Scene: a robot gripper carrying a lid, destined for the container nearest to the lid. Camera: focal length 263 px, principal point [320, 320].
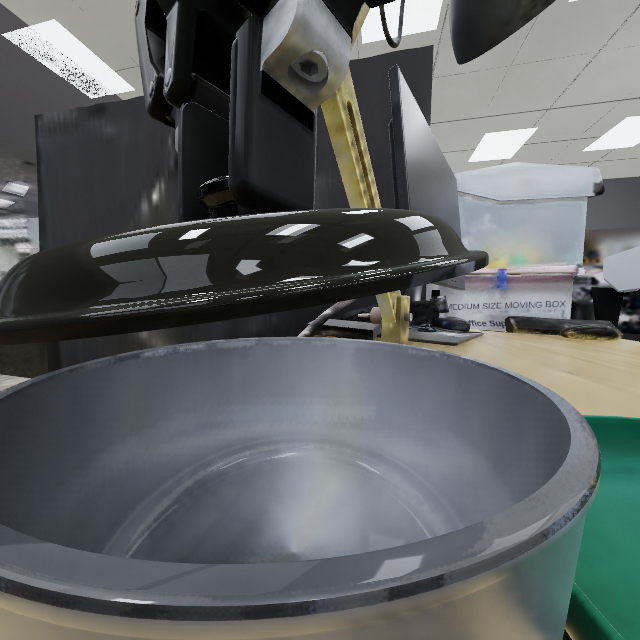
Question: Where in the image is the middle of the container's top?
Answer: [295, 364]
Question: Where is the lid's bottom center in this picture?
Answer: [265, 283]
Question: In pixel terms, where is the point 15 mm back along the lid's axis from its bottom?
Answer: [257, 235]
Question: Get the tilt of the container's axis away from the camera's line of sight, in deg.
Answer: 76 degrees
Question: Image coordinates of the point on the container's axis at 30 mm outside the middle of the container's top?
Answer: [296, 261]
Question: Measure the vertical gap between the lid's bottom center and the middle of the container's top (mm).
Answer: 24.1 mm
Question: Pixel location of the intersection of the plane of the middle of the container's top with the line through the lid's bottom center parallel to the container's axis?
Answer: [265, 357]
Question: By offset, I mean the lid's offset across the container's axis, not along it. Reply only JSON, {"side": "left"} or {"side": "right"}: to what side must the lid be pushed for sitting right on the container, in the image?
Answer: {"side": "right"}
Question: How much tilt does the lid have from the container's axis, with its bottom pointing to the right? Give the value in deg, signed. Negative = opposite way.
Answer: 9
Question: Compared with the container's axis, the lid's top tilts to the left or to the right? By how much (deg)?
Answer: Left, 9 degrees
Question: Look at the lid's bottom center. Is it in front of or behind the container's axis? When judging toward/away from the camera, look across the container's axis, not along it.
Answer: Behind
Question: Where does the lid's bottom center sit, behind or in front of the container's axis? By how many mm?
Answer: Behind, 11.2 mm
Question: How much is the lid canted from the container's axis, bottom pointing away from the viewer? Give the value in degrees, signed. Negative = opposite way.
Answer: 7
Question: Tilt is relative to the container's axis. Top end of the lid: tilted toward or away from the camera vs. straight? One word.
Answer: toward
